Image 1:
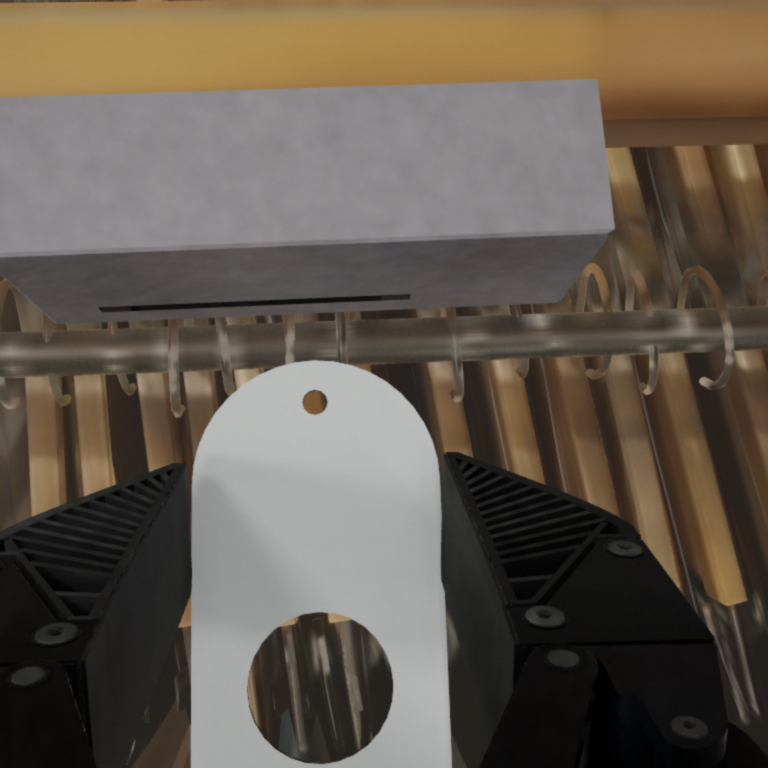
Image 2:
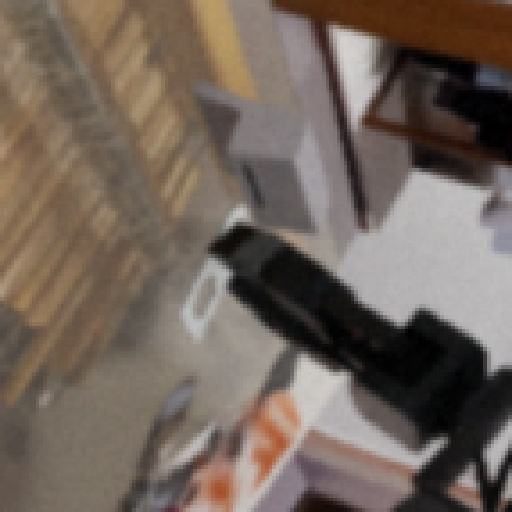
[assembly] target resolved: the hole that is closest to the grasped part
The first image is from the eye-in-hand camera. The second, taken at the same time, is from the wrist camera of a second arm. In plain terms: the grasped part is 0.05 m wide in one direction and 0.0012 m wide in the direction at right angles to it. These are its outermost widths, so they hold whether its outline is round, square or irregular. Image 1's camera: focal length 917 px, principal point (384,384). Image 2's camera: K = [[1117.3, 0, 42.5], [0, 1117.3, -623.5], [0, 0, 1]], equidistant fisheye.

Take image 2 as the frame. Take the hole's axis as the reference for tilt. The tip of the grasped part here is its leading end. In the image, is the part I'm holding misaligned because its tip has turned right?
Yes

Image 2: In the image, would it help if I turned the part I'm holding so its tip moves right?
No

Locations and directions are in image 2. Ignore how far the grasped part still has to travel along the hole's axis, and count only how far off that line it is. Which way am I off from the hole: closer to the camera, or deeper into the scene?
Deeper into the scene.

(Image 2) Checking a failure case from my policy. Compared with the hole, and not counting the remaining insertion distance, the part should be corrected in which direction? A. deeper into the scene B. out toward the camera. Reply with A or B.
B

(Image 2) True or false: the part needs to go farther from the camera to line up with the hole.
False
